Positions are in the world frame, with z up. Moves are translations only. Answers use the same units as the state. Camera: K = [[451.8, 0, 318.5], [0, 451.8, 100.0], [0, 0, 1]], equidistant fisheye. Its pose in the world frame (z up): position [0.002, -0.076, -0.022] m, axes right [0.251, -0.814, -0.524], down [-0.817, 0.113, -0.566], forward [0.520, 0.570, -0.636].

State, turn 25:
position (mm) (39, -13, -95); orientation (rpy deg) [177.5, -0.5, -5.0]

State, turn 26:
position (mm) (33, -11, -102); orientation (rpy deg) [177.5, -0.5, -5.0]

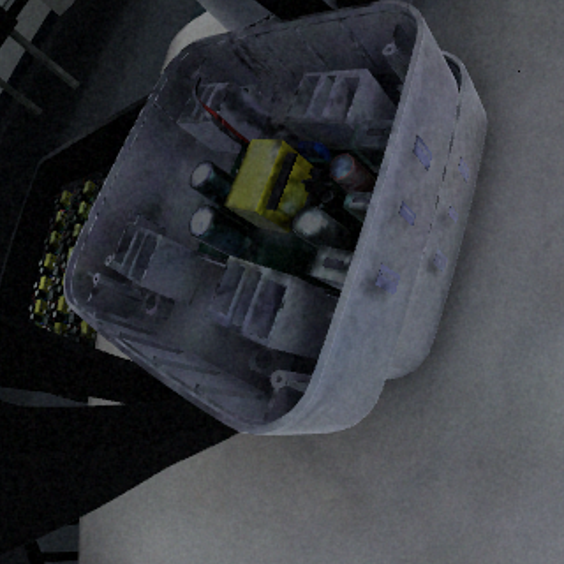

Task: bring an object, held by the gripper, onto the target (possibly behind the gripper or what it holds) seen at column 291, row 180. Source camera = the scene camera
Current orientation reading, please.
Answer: [177.5, -0.5, -5.0]
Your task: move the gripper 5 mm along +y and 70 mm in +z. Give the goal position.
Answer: (33, -6, -32)
